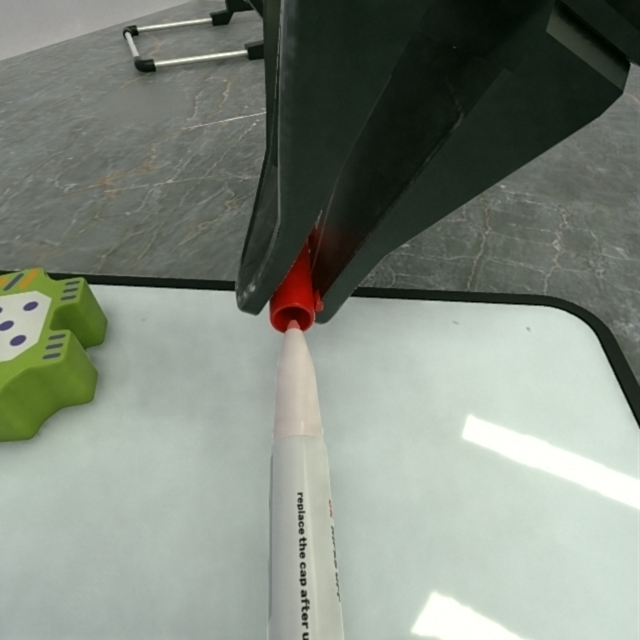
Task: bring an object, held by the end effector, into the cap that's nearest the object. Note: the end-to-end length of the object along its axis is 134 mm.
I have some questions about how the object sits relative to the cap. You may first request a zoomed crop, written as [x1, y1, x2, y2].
[210, 270, 380, 440]
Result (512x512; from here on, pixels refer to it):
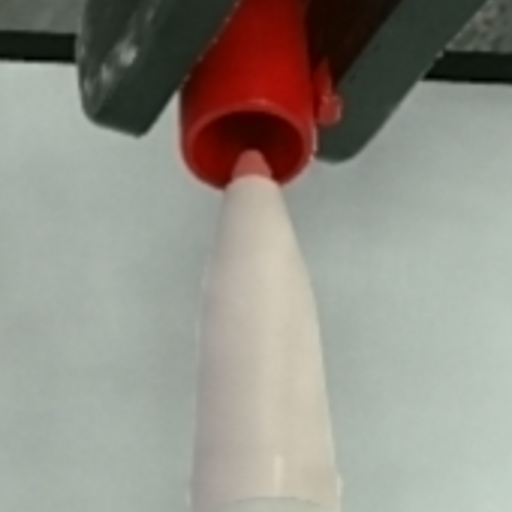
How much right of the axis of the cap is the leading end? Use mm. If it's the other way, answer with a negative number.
0.3
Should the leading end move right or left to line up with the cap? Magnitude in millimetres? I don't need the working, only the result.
Left, 0.3 mm
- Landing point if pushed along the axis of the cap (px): [251, 151]
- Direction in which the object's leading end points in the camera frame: [-0.07, -0.69, 0.72]
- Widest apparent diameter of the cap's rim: 114 px
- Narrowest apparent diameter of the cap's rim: 78 px
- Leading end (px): [251, 155]
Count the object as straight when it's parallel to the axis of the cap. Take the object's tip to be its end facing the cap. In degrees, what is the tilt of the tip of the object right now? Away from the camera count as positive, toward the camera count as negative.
+3°
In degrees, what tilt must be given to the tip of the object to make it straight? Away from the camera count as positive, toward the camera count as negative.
-3°
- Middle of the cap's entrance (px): [247, 150]
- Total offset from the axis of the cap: 0.3 mm
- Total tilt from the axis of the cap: 3°
